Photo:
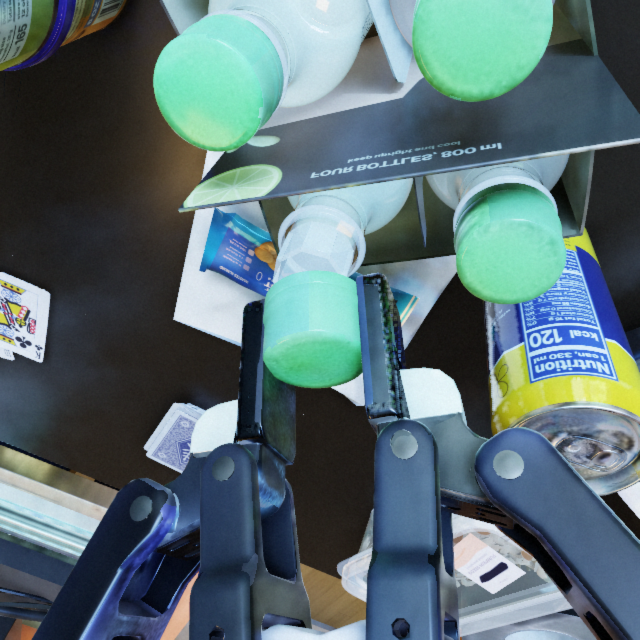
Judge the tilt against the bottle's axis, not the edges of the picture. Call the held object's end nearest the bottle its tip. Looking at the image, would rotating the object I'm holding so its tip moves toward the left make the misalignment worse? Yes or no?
Yes
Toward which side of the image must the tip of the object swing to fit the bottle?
Right
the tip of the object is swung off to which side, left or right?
left
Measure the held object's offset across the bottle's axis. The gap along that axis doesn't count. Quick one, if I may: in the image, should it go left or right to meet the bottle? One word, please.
left
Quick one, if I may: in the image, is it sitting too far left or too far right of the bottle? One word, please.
right
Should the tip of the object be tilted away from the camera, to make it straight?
Yes
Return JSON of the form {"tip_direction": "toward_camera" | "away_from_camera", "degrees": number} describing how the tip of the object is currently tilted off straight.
{"tip_direction": "toward_camera", "degrees": 10}
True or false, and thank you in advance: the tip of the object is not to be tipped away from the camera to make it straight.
False
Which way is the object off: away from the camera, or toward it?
toward
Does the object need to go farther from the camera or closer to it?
Farther from the camera, by 2.8 mm.
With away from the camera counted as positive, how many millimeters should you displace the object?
2.8 mm
